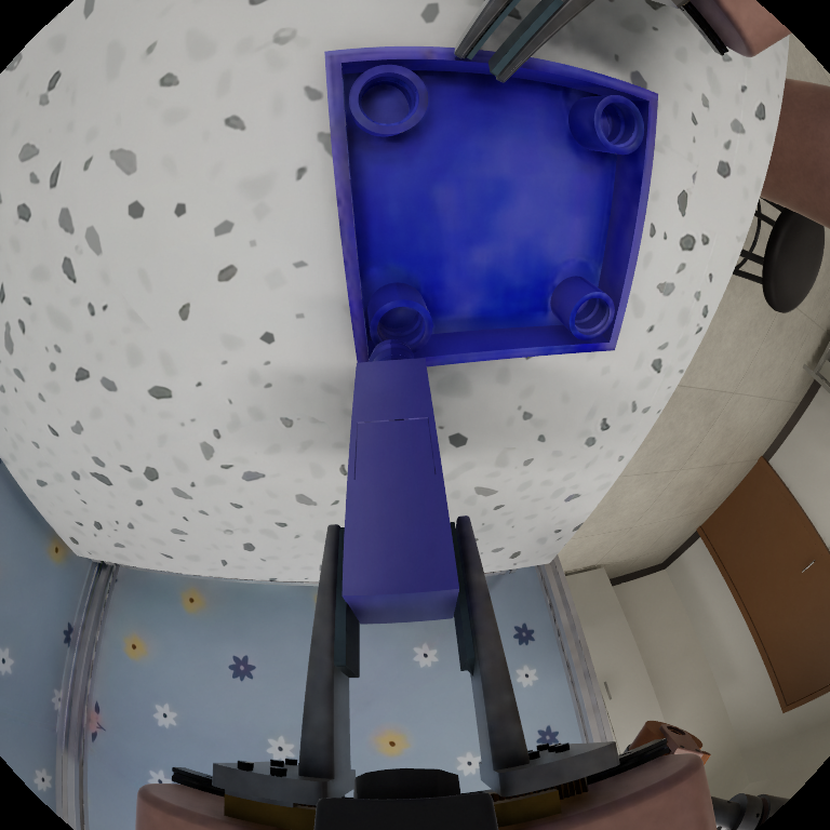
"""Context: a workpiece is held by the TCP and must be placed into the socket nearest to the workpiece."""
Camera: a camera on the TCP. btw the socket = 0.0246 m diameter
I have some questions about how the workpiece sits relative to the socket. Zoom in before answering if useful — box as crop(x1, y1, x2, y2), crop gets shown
crop(260, 200, 510, 450)
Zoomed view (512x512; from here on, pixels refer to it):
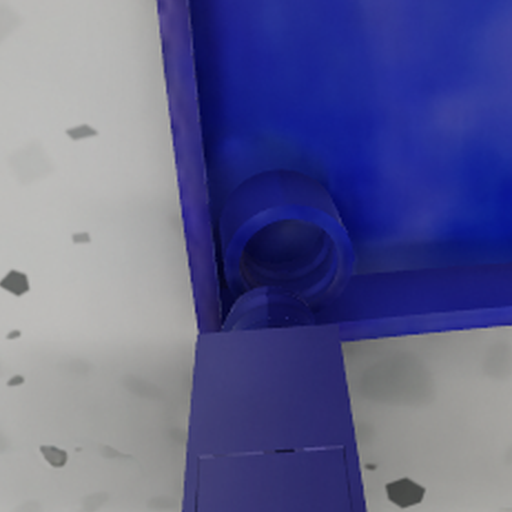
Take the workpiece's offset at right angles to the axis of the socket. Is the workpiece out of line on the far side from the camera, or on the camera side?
On the far side from the camera, 9.9 mm.
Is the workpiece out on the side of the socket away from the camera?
Yes
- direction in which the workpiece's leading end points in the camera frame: [-0.07, -0.68, 0.73]
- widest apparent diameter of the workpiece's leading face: 83 px
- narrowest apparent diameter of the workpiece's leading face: 68 px
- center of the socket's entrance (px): (289, 264)
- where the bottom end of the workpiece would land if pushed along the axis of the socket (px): (267, 304)
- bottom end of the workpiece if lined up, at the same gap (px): (293, 278)
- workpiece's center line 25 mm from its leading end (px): (272, 382)
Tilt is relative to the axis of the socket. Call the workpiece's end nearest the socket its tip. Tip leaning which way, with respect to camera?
Toward the camera.
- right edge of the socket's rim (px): (338, 253)
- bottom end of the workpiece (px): (270, 319)
